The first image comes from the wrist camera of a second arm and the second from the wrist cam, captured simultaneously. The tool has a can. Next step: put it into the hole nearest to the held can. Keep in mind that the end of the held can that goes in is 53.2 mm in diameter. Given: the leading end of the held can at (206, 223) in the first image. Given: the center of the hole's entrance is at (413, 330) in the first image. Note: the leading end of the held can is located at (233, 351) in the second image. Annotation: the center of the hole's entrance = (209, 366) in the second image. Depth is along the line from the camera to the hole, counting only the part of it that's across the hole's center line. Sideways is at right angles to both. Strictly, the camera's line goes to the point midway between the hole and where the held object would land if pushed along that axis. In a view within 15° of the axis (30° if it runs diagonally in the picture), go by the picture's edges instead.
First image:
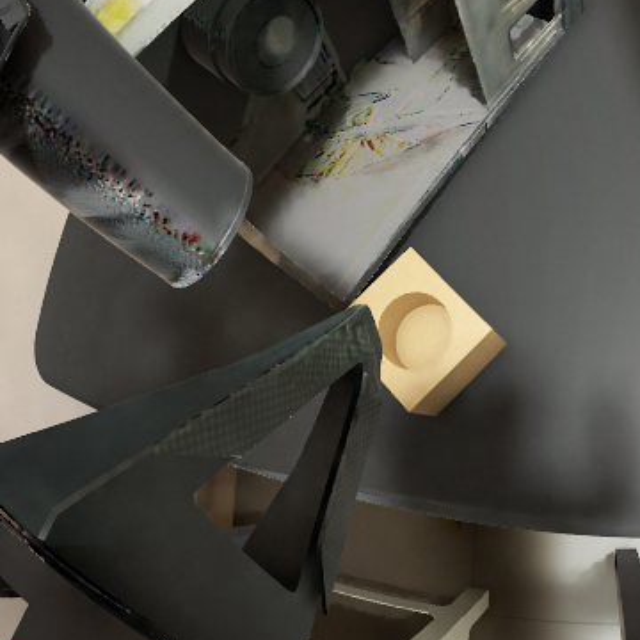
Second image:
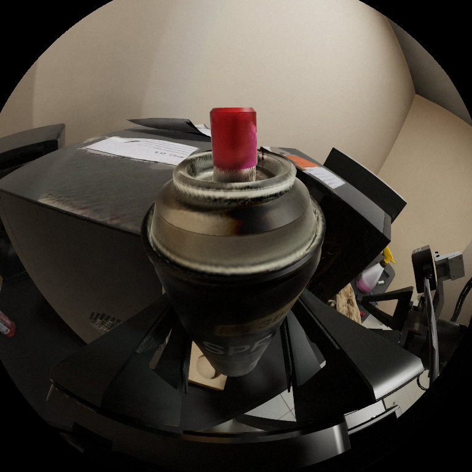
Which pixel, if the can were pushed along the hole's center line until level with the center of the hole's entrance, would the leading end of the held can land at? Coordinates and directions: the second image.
(203, 371)
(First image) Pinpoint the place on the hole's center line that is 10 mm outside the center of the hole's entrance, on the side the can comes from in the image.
(408, 327)
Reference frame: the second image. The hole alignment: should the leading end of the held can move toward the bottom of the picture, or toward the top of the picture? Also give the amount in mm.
Up, 12.3 mm
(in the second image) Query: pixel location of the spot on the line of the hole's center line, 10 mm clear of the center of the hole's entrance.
(210, 365)
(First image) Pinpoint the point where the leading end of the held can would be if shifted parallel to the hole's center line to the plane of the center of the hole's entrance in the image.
(391, 336)
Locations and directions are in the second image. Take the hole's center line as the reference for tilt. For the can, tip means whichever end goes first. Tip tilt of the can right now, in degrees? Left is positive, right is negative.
-17°
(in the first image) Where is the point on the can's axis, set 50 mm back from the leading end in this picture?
(105, 142)
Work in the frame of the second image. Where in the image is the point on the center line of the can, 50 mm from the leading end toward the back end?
(233, 337)
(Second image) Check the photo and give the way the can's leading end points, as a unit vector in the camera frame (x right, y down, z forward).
[-0.01, 0.75, 0.66]
